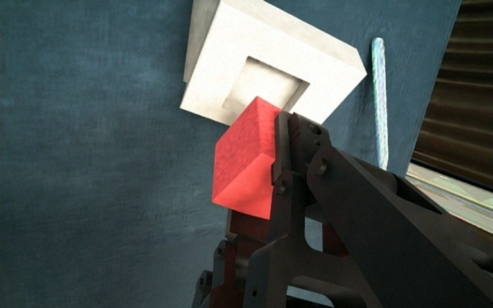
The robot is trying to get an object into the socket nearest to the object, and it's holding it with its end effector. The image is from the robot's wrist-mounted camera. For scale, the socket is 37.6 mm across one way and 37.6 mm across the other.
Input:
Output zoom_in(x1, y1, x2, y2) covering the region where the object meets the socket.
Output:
zoom_in(120, 0, 390, 270)
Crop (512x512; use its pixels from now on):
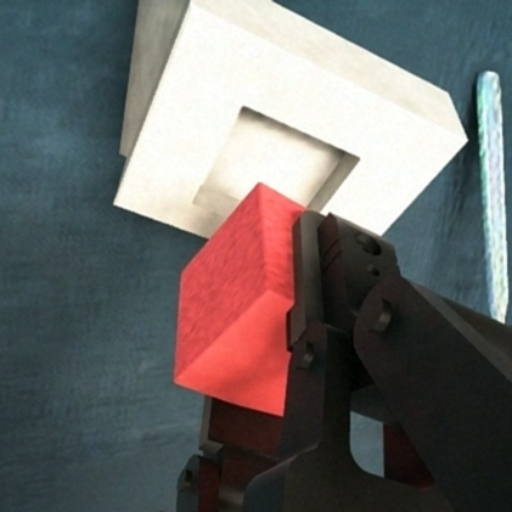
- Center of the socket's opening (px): (272, 182)
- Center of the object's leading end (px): (273, 258)
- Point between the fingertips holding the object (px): (291, 306)
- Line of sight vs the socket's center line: 37.4°
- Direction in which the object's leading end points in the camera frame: [-0.03, -0.72, 0.69]
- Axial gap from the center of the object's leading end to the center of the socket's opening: 32.4 mm
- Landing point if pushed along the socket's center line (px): (273, 181)

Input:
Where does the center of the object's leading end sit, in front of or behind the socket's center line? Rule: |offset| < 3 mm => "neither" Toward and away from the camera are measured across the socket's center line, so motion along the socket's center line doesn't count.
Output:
neither

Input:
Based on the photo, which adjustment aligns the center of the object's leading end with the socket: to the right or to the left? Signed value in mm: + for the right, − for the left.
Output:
-0.1

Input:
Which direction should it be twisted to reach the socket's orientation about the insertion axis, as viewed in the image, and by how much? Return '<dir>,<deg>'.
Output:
counterclockwise,9.8

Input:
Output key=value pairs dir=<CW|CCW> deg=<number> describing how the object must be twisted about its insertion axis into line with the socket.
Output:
dir=CCW deg=9.8

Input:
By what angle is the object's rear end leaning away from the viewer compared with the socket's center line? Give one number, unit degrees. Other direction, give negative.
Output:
-2.4

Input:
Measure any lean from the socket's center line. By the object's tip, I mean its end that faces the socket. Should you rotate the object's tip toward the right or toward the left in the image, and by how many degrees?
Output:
Toward the right, 3.6°

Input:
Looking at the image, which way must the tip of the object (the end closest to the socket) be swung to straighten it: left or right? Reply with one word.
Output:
right
